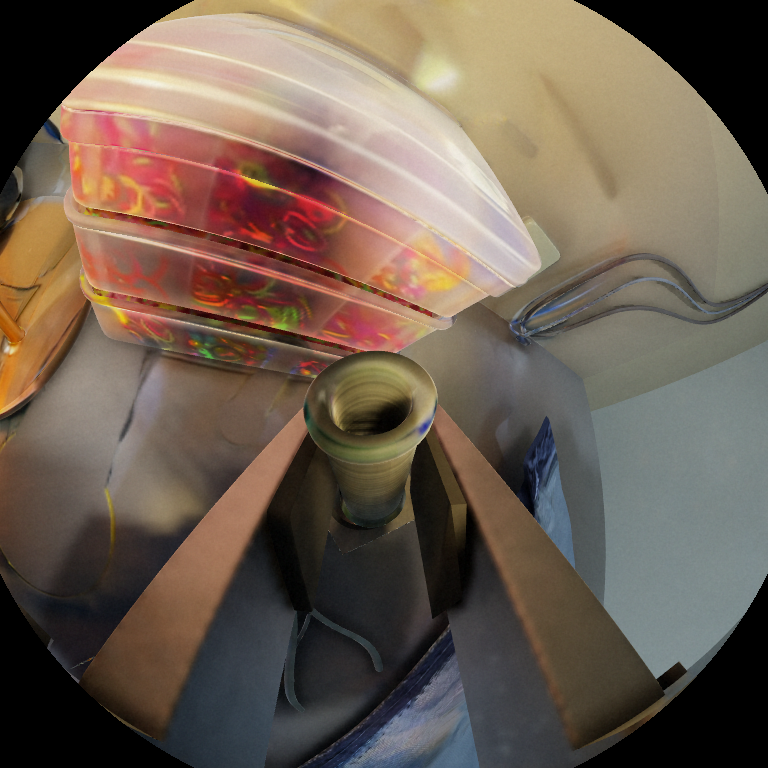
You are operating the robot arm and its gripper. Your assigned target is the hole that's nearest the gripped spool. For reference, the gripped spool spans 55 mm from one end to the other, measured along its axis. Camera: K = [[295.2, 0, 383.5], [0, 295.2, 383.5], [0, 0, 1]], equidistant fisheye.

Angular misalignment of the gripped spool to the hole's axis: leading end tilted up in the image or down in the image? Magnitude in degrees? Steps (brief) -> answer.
Leading end at [373, 497]
50 mm back along its center line: [363, 423]
If it were straight, that would be at [385, 544]
The difference has a component of 119.9 px up in the image
At about 6.57 px/mm, that's 119.9 / 6.57 = 18.2 mm
Its back end leans asin(18.2 / 50) = 21° that way, so its leading end points down in the image
Answer: 21° down
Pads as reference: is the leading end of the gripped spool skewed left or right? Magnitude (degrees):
1° right
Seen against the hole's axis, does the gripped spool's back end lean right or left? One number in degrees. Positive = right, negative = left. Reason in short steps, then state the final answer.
Leading end at [373, 497]
50 mm back along its center line: [363, 423]
If it were straight, that would be at [385, 544]
The difference has a component of 21.5 px left
At about 6.72 px/mm, that's 21.5 / 6.72 = 3.2 mm
Its back end leans asin(3.2 / 50) = 4° that way, so its leading end points right
Answer: -4
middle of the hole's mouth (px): [364, 496]
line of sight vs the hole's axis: 8°
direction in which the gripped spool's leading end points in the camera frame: [0.00, 0.58, 0.82]
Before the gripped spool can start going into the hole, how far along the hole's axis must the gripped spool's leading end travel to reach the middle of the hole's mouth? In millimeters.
Unclear from nearly end-on: about 0 to 10 mm. A side view would settle it.
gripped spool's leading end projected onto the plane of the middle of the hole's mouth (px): [372, 494]
